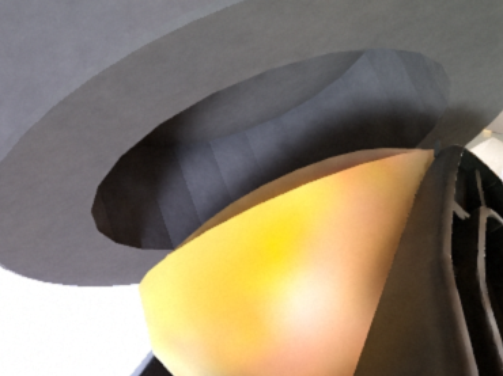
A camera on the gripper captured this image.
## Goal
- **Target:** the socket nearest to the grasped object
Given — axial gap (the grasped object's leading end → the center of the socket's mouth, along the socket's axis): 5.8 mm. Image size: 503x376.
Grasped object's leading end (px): [291, 212]
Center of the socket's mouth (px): [278, 165]
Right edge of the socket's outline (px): [451, 93]
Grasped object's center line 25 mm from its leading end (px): [348, 334]
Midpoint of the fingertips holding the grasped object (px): [321, 257]
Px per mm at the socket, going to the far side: 2.1
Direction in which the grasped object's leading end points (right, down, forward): [-0.41, -0.87, 0.26]
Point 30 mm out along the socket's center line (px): [344, 321]
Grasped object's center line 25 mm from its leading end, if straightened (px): [343, 336]
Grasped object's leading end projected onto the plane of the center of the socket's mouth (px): [280, 186]
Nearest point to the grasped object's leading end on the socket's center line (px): [290, 193]

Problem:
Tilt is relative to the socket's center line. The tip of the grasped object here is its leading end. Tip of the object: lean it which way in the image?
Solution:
Right

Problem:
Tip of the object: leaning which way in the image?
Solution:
Left

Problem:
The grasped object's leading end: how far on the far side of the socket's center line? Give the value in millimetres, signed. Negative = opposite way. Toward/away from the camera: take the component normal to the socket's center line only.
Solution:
9.9

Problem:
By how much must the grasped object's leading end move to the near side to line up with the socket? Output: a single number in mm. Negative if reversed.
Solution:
9.9

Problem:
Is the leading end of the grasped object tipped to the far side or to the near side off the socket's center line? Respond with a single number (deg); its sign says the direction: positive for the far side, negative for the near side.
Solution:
-4

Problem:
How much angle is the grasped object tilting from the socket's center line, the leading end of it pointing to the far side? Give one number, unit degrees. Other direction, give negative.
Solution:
-4
